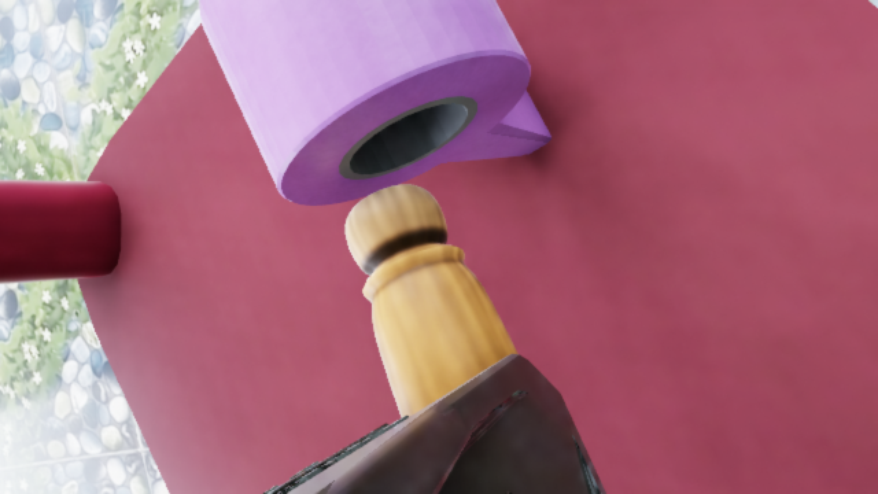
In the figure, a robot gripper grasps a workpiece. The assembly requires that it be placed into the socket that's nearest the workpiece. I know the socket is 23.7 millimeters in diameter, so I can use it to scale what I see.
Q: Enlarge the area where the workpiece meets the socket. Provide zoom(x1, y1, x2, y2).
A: zoom(120, 60, 550, 490)
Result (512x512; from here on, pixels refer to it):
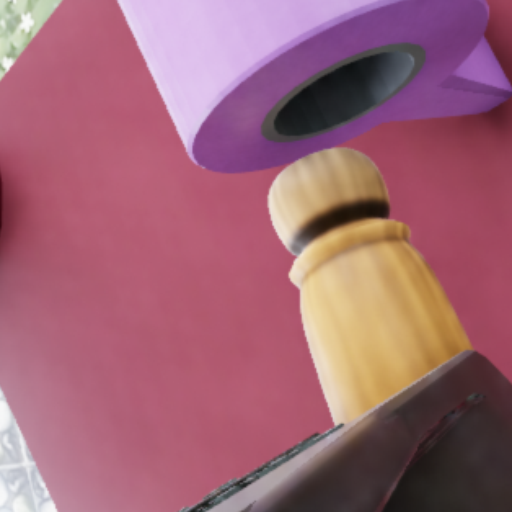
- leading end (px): [317, 174]
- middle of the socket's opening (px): [344, 96]
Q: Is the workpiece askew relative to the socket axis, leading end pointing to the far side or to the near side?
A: far side
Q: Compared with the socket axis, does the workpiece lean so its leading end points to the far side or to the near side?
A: far side
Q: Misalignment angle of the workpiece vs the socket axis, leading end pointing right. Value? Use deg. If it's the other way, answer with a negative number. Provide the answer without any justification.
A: 3
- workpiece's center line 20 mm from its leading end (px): [364, 288]
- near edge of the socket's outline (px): [335, 69]
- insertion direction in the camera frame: [-0.44, -0.89, 0.12]
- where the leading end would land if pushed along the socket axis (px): [295, 129]
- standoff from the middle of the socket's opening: 8 mm
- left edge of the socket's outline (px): [275, 131]
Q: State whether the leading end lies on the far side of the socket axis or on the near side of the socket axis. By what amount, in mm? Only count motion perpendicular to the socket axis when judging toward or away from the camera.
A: 4 mm to the far side
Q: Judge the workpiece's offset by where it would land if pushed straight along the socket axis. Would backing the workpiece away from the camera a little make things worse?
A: Yes
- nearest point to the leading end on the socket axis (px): [368, 143]
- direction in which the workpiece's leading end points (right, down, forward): [-0.38, -0.85, 0.36]
